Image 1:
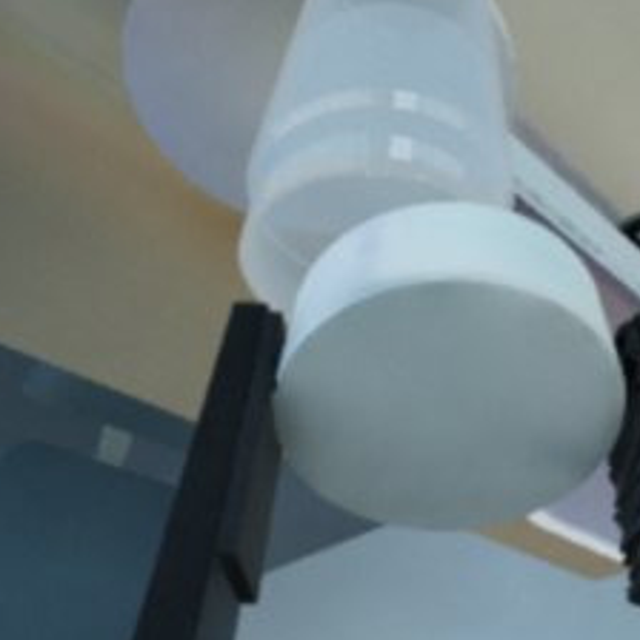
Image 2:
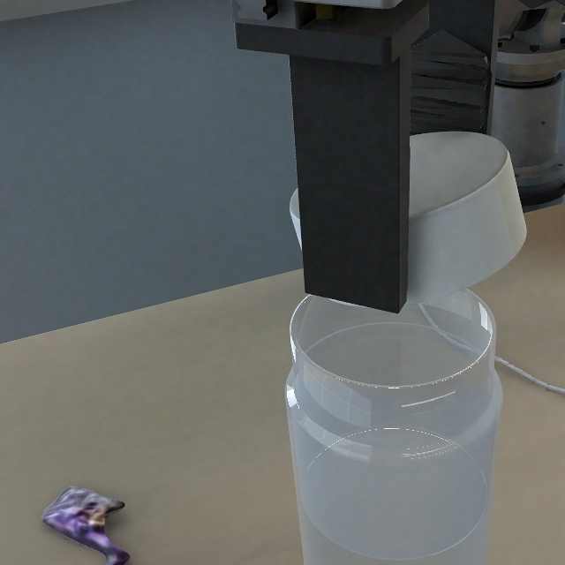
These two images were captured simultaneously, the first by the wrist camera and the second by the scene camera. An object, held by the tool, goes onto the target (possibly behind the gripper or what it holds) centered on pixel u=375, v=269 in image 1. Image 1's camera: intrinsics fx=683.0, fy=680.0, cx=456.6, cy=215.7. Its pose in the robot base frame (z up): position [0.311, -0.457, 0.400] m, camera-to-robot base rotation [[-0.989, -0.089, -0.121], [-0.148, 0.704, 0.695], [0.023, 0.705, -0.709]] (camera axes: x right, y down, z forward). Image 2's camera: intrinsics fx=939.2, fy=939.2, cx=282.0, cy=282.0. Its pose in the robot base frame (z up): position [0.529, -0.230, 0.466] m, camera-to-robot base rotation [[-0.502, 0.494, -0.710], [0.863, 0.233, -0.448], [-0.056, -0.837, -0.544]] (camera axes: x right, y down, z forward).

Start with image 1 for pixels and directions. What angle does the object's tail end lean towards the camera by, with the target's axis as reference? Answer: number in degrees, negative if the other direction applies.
15
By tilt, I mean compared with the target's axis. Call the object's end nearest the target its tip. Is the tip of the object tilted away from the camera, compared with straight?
Yes
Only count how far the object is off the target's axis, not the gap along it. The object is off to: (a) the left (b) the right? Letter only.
b
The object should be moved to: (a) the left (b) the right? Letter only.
a
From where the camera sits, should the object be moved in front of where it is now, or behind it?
in front
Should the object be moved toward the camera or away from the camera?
toward the camera
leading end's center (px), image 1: [448, 333]
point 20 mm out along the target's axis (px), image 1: [370, 338]
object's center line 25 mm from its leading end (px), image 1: [452, 416]
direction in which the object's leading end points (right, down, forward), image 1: [-0.04, -0.50, 0.86]
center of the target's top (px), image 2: [391, 323]
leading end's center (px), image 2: [415, 250]
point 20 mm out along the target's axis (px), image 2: [392, 269]
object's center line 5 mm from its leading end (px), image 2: [412, 237]
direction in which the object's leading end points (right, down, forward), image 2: [0.28, 0.86, 0.43]
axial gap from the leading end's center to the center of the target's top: 17.2 mm
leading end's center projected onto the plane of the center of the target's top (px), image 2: [414, 295]
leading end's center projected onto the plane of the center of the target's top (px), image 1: [447, 276]
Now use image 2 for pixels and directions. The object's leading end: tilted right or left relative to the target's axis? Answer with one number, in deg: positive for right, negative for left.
14
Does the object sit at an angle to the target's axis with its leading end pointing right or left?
right
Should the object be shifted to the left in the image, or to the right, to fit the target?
It should be shifted to the left.
